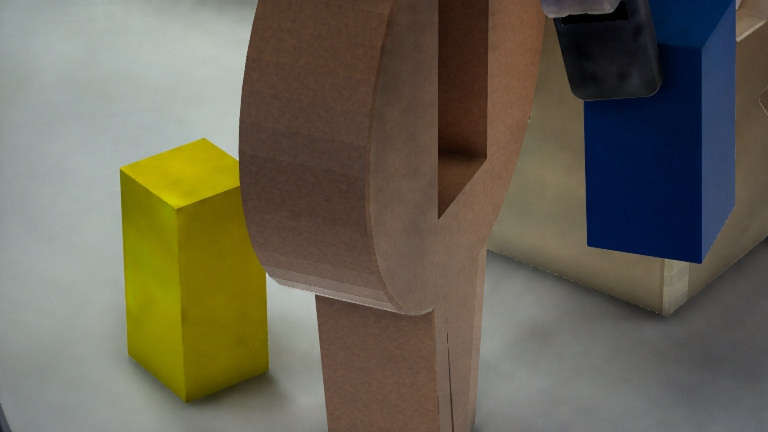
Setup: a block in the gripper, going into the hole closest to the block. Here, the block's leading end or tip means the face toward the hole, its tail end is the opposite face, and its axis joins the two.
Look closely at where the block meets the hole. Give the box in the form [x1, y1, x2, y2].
[368, 0, 768, 400]
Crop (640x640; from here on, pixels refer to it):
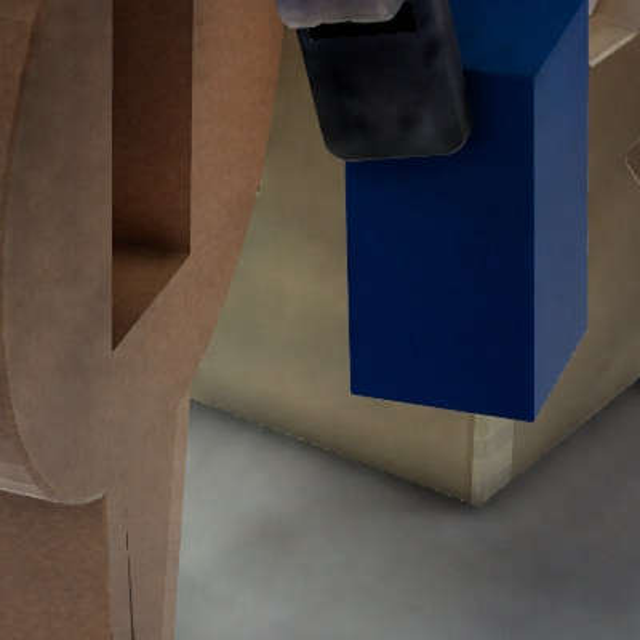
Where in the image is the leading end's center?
[375, 182]
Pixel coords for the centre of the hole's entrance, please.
[152, 128]
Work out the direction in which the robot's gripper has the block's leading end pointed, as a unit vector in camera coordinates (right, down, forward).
[-0.93, -0.14, 0.34]
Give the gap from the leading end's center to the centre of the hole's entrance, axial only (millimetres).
37.1
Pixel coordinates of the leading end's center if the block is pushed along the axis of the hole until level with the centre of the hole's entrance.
[148, 137]
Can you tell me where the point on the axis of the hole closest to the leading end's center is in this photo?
[379, 172]
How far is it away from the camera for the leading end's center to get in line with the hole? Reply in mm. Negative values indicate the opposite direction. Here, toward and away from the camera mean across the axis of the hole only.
1.2
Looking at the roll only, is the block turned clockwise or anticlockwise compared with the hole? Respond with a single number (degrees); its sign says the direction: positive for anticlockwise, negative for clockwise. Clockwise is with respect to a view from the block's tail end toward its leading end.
1
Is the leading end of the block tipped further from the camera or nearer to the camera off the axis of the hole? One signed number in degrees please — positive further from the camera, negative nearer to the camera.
0
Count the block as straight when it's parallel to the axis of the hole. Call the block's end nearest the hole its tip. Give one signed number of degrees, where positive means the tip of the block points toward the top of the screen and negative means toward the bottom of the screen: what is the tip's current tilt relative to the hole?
-3
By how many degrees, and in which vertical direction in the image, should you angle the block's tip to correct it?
3° up
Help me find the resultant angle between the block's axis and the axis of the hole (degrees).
3
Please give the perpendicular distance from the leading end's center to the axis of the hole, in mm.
1.9
